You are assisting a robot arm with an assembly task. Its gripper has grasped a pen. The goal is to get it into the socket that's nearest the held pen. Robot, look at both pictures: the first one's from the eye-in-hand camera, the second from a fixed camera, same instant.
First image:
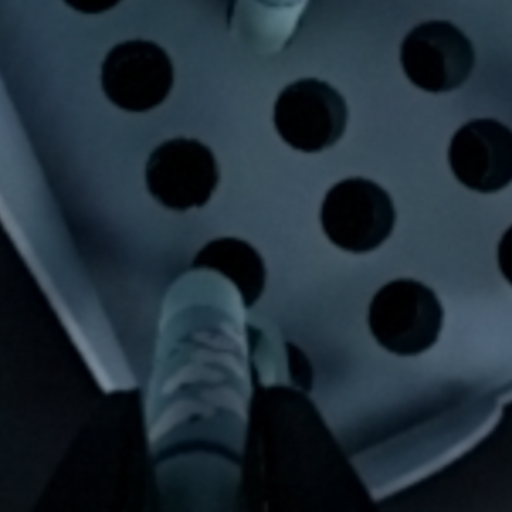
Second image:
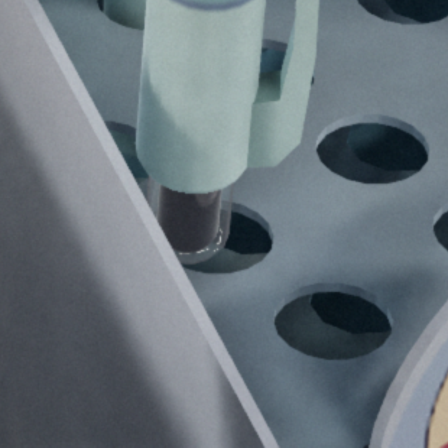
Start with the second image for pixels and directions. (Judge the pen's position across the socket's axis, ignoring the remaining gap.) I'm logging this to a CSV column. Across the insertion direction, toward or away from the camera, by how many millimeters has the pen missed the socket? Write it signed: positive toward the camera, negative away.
3.3

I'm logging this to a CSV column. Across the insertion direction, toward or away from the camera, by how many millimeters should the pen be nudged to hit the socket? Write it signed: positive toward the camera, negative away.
-3.3

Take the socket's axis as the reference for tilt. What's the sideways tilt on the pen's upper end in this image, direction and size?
Right, 2°

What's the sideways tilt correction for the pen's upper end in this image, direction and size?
Left, 2°

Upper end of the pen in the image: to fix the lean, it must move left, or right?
left

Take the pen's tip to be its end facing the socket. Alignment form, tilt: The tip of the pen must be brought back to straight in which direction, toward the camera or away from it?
The tip must be brought back 6° toward the camera.

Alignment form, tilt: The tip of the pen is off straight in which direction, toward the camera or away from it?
The tip is off straight by 6° away from the camera.

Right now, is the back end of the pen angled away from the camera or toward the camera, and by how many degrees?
Toward the camera, 6 degrees

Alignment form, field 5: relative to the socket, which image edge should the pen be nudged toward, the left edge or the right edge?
Right edge

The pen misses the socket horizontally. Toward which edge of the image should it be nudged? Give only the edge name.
right
